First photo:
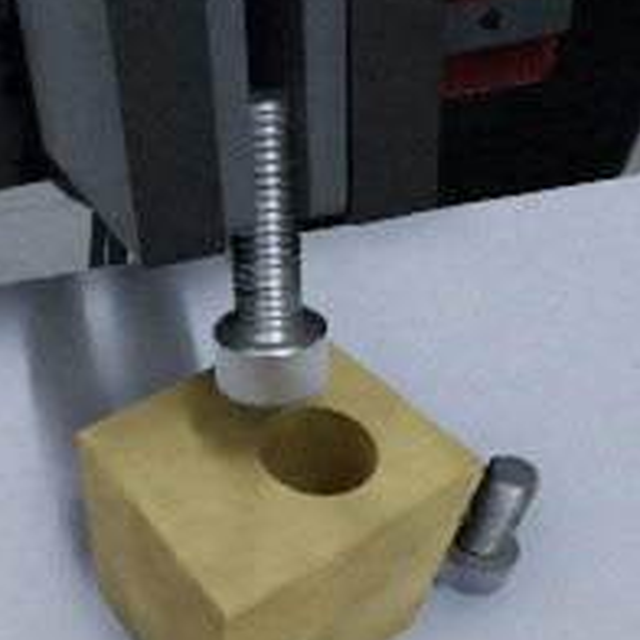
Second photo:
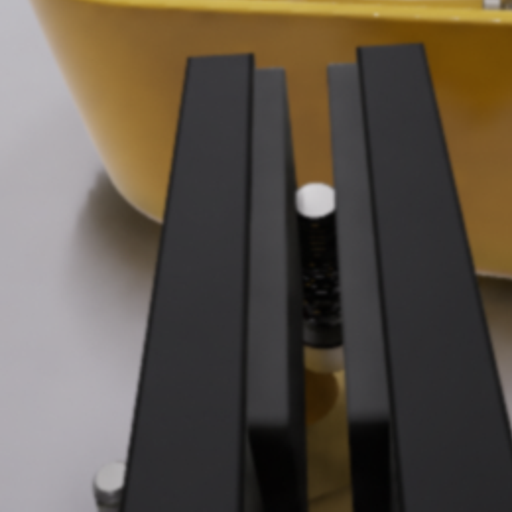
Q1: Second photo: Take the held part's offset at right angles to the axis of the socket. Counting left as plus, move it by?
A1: 5 mm

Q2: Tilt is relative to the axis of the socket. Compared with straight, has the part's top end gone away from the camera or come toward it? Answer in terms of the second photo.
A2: Toward

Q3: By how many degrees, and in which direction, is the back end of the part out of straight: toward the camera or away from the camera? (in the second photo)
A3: 15°, toward the camera

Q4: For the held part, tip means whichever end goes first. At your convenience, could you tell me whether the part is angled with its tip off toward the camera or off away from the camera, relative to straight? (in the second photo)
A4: Away

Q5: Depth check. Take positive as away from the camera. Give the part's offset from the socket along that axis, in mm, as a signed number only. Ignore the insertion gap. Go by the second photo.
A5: -2

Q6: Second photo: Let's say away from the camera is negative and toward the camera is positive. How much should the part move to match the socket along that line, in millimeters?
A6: -2 mm

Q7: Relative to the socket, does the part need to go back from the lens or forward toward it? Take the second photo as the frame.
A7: Back from the lens, 2 mm.
